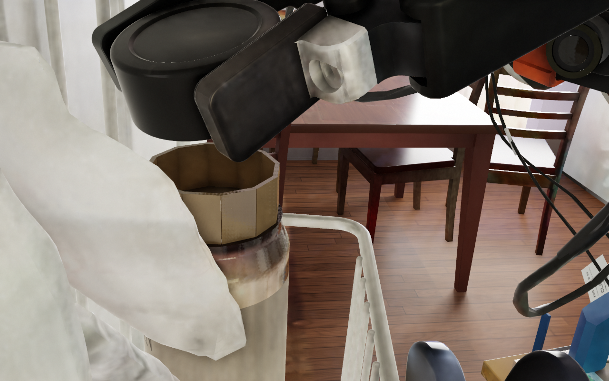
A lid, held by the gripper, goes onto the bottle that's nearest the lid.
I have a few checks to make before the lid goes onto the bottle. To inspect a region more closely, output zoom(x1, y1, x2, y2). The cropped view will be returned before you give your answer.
zoom(90, 0, 360, 270)
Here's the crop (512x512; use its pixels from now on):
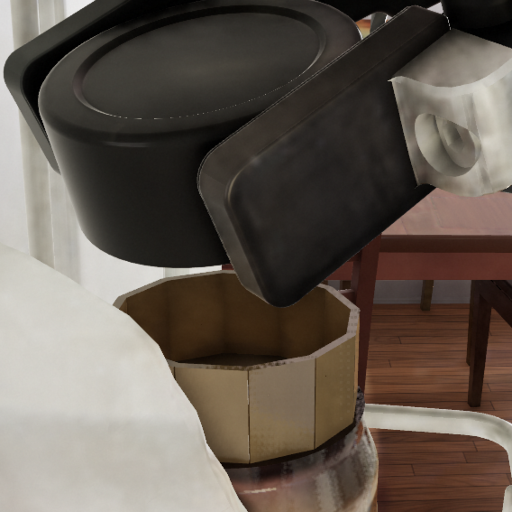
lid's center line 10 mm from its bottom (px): (214, 117)
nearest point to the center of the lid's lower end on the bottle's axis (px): (232, 181)
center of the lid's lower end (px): (230, 180)
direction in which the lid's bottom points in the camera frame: [0.12, 0.77, 0.62]
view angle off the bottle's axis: 67°
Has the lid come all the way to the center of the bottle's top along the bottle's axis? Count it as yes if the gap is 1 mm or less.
no
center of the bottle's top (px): (234, 314)
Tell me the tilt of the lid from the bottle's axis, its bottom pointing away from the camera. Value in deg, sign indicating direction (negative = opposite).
+13
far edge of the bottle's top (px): (233, 269)
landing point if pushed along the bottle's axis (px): (232, 313)
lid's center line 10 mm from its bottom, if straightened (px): (229, 110)
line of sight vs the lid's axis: 62°
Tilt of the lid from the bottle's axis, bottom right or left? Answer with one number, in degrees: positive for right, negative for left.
+12
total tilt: 17°
